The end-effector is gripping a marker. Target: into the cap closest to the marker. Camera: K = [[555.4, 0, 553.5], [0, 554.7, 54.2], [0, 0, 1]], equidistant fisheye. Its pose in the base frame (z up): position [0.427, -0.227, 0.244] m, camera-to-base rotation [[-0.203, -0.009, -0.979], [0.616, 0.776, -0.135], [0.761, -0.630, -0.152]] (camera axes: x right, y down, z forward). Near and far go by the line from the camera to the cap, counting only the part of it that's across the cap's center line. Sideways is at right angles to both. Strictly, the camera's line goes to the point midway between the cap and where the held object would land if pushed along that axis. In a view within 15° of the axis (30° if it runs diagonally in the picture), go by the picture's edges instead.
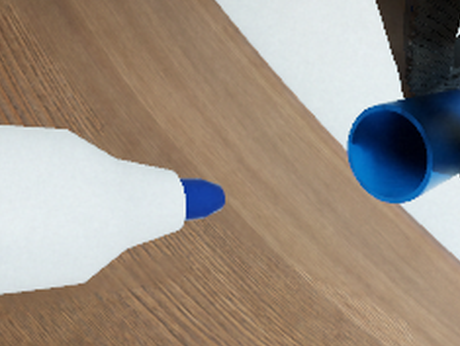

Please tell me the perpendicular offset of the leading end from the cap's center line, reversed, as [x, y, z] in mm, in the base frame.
[0.0, 1.7, -0.2]
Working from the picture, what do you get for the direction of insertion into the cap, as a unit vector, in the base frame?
[-1.00, 0.00, 0.06]
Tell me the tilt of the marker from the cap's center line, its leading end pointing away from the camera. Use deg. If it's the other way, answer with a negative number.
-4
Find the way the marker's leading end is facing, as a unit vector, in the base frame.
[-0.98, 0.18, 0.06]
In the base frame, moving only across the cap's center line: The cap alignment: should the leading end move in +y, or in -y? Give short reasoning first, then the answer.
Move down in the image ≈ 1.6 mm, along [-0.02, 0.95, -0.32]
Move away from the camera ≈ -0.3 mm, along [-0.06, -0.32, -0.94]
y: 1.6 × 0.95 + -0.3 × -0.32 = 1.6 mm
Answer: +y
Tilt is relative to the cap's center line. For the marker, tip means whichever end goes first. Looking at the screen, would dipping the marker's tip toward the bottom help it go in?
No
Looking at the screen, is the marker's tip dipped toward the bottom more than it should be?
Yes
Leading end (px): (223, 196)
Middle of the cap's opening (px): (387, 154)
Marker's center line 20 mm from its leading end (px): (42, 207)
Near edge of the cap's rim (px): (424, 142)
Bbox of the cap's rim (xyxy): [351, 109, 427, 198]
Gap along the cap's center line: 32.0 mm
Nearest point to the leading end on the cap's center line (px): (230, 211)
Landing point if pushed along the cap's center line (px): (382, 144)
